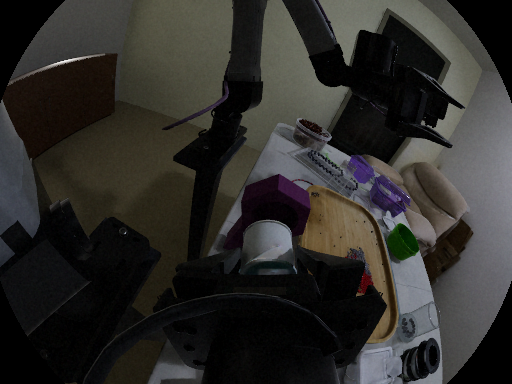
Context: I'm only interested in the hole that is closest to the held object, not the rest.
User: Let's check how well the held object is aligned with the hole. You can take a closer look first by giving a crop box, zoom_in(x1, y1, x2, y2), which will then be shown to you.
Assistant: zoom_in(160, 170, 300, 310)
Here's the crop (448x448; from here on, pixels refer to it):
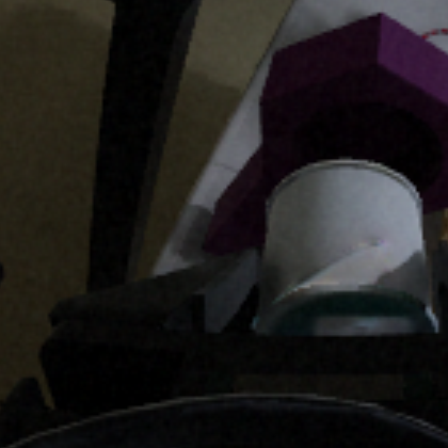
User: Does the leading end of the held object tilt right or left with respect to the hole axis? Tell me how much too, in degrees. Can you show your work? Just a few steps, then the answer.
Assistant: Leading end at [343, 216]
30 mm back along its center line: [344, 294]
If it were straight, that would be at [333, 298]
The difference has a component of 10.2 px right
At about 3.58 px/mm, that's 10.2 / 3.58 = 2.8 mm
Its rear end leans asin(2.8 / 30) = 5° that way, so its leading end points left
Answer: left, 5°
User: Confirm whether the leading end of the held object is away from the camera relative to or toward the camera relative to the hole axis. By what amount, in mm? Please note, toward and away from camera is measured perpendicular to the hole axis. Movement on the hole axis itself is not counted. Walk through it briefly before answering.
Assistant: Leading end at [343, 216], hole at [365, 159]
Gap along the axis ≈ 22.9 mm
Pushed straight in, it lands at [350, 162]
Its miss has a component of 4.5 px away from the camera
Scale that way ≈ 2.0 px/mm
Offset = 4.5 / 2.0 = 2.2 mm
Answer: away, 2.2 mm
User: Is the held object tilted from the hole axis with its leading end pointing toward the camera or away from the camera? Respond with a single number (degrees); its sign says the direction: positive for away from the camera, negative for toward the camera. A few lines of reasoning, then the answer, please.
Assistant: Leading end at [343, 216]
30 mm back along its center line: [344, 294]
If it were straight, that would be at [333, 298]
The difference has a component of 4.9 px toward the camera
At about 1.73 px/mm, that's 4.9 / 1.73 = 2.8 mm
Its rear end leans asin(2.8 / 30) = 5° that way, so its leading end points away from the camera
Answer: 5
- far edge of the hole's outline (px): [359, 207]
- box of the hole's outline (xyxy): [288, 101, 443, 208]
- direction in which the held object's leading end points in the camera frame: [0.04, -0.55, 0.83]
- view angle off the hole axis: 47°
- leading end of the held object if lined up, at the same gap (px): [360, 213]
